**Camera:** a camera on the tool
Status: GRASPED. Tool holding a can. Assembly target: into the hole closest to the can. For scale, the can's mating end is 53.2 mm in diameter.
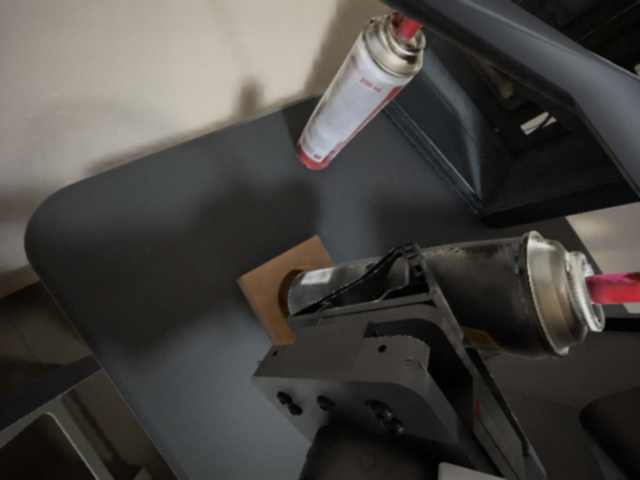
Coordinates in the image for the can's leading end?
[313, 298]

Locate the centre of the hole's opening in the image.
[307, 295]

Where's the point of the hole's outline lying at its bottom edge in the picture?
[308, 327]

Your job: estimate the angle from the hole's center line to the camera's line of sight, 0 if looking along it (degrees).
19

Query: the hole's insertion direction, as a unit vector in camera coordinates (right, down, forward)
[-0.36, 0.21, 0.91]

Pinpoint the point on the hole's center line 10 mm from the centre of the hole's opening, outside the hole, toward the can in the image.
[311, 295]

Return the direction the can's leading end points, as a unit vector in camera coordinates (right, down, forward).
[-0.62, 0.18, 0.76]

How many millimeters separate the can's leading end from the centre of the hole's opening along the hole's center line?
Unclear at this size: probably 0 to 20 mm. A closer look would settle it.

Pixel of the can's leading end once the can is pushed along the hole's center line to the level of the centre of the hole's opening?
[310, 298]

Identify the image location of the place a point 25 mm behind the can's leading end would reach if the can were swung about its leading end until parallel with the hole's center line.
[323, 298]

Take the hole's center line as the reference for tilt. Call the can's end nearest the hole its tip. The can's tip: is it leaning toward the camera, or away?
toward

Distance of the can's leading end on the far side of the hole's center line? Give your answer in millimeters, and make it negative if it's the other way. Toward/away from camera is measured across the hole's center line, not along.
3

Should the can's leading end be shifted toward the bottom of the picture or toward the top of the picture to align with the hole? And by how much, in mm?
3 mm up

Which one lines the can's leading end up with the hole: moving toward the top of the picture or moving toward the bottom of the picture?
Up
